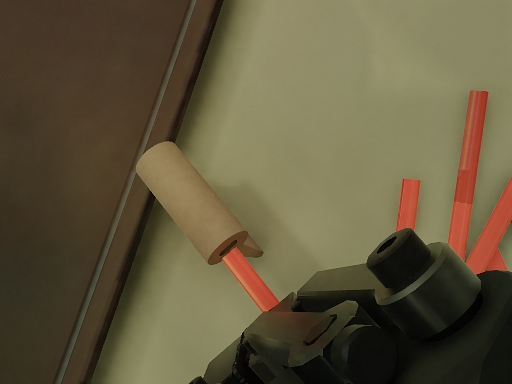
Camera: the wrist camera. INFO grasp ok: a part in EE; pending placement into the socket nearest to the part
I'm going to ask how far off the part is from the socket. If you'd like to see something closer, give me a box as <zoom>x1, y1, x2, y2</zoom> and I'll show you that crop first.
<zoom>180, 200, 290, 310</zoom>
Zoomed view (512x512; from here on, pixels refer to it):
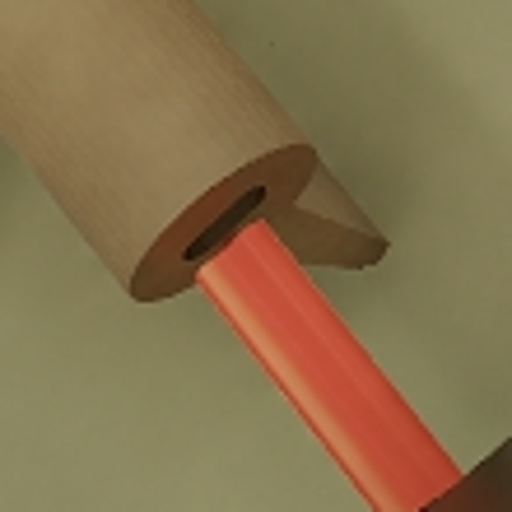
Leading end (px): (229,250)
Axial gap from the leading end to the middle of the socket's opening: 0.0032 m
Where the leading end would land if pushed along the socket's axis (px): (203,217)
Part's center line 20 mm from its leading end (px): (401,470)
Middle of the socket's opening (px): (225,223)
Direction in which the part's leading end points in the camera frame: [-0.60, -0.71, 0.35]

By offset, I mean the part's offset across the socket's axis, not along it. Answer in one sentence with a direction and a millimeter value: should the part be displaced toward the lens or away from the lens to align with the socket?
It should be displaced 4.4 mm away from the lens.

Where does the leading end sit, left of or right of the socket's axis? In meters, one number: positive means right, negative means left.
-0.0009

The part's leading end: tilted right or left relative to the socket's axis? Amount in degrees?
Right, 1°
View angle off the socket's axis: 72°
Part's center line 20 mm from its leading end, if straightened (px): (404,468)
